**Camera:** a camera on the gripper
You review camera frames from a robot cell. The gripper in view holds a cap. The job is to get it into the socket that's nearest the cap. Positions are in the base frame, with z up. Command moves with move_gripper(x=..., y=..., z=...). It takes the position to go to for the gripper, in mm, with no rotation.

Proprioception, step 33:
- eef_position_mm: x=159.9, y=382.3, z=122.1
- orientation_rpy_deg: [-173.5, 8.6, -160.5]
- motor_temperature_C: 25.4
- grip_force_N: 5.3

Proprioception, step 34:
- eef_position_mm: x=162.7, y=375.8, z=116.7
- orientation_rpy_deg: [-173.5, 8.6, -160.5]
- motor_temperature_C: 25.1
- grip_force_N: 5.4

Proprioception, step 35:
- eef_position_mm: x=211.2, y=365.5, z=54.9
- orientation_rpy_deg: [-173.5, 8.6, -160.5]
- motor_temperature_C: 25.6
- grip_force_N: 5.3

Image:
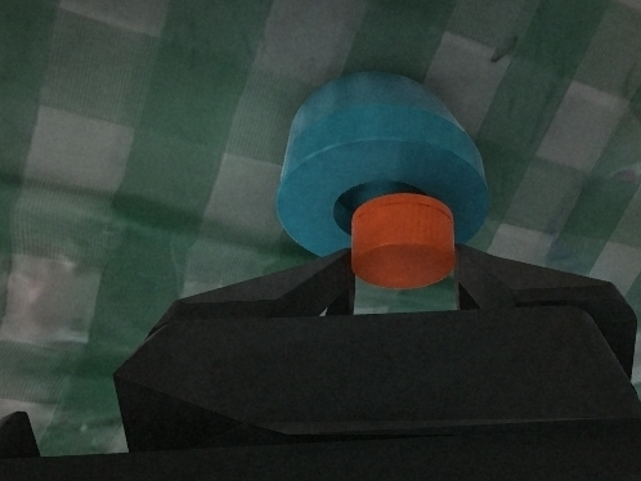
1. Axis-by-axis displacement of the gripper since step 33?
x=51.3, y=-16.8, z=-67.2
